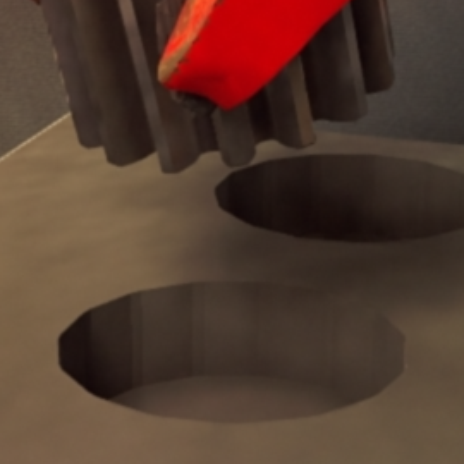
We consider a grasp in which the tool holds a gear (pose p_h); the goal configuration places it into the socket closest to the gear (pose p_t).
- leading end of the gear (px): (235,95)
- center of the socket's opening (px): (233,345)
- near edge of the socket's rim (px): (232,423)
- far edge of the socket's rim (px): (233,280)
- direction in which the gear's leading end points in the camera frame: [0.20, 0.81, 0.55]
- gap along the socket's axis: 32.0 mm
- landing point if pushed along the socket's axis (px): (233,323)

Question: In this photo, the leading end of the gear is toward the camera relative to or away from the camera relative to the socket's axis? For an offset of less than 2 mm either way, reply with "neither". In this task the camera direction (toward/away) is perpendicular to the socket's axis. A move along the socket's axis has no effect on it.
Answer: away

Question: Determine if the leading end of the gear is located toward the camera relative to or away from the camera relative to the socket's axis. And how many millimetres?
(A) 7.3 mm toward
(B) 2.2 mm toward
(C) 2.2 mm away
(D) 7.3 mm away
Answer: D

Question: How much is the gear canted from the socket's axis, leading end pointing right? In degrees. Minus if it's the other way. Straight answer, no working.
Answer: 12

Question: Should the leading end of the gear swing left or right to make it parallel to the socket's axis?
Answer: left

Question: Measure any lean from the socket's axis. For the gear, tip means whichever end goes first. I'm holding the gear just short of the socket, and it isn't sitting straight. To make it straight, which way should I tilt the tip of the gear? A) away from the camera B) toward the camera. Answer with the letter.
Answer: B

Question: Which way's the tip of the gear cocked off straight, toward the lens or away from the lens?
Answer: Away
